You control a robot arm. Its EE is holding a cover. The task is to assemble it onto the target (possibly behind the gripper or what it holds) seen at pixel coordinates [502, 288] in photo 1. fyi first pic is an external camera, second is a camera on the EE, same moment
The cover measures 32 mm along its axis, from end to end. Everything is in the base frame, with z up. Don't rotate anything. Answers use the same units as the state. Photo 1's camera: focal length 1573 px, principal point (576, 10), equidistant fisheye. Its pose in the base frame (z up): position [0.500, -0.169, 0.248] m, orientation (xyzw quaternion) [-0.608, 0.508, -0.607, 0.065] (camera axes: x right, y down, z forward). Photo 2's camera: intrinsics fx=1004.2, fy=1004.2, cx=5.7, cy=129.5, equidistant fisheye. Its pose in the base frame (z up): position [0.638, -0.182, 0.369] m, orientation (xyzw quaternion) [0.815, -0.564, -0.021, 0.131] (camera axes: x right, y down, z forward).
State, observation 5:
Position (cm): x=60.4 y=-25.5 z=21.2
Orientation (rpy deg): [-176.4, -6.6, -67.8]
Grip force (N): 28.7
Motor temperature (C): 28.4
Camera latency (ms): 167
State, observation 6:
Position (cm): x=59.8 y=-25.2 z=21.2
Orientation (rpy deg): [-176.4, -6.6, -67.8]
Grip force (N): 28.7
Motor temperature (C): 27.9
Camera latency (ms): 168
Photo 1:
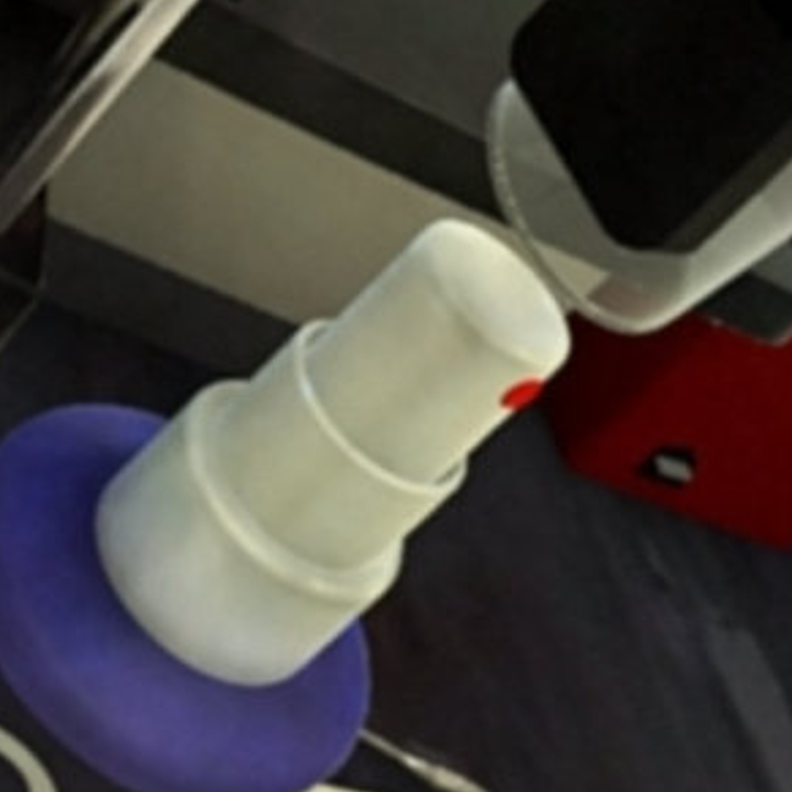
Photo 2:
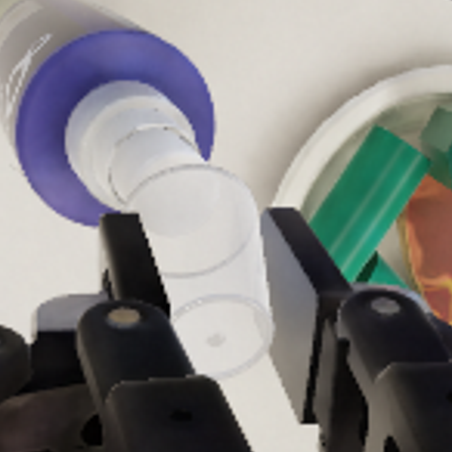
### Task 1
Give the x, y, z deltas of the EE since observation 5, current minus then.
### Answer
x=-0.6 y=0.3 z=0.0
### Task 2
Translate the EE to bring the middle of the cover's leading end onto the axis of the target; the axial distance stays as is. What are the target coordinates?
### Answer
x=59.9 y=-25.3 z=21.2
